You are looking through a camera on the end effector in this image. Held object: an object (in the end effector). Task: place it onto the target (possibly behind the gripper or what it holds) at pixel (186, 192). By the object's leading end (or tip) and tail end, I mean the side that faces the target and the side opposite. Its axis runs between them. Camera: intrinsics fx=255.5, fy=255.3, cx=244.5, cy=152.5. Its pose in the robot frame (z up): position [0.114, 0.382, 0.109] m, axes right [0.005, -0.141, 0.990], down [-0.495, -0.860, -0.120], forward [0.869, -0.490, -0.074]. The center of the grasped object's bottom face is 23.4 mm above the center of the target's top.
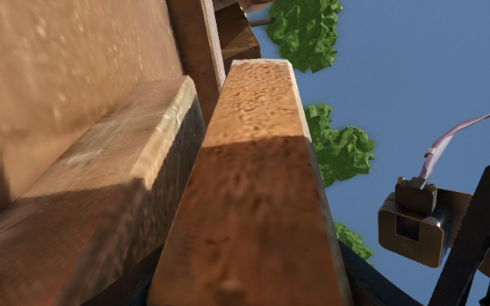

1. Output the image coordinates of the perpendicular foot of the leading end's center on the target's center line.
(221, 188)
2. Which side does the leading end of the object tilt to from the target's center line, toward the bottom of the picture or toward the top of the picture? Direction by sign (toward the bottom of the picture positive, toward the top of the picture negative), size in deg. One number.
-7.3
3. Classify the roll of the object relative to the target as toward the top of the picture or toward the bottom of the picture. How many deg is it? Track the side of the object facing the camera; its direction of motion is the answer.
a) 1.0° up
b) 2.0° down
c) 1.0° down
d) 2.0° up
b
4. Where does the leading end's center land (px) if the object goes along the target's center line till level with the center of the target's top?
(186, 182)
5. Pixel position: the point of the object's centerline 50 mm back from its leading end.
(298, 179)
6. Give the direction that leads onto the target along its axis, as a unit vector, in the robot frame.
[0.00, 0.00, -1.00]
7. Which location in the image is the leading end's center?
(221, 178)
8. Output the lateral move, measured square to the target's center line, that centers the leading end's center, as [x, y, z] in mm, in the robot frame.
[-4.9, -4.8, 0.0]
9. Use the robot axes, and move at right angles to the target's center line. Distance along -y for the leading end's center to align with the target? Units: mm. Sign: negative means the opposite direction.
5
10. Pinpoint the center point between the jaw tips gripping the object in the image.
(252, 250)
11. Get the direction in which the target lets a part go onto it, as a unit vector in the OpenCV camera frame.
[-0.99, 0.12, 0.07]
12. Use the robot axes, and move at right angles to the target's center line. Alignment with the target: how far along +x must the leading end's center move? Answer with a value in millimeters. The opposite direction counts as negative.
-5
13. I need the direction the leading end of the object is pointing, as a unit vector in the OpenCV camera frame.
[-1.00, -0.01, 0.08]
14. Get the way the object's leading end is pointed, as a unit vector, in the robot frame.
[0.07, 0.11, -0.99]
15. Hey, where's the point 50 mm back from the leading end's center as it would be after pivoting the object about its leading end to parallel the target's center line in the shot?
(297, 169)
